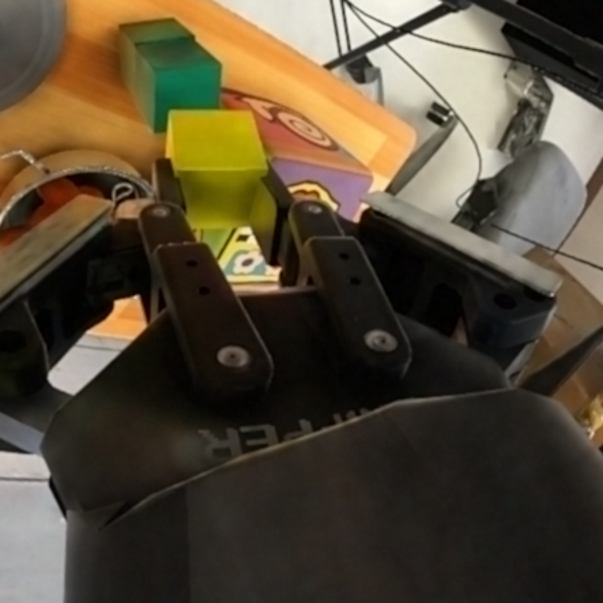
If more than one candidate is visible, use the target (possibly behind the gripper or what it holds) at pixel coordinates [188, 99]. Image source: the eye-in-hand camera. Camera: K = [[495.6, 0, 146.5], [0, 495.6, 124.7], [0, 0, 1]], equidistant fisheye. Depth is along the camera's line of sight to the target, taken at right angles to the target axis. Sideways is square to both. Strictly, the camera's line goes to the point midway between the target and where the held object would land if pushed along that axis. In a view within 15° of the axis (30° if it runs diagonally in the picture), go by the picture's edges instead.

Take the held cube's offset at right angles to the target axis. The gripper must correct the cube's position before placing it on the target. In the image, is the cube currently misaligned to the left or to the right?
To the left
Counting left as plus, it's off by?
5.0 mm
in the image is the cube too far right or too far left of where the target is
too far left
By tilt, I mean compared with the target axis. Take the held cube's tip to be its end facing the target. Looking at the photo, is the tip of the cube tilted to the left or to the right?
To the right.
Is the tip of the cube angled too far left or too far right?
Too far right
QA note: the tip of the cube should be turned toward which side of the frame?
Left
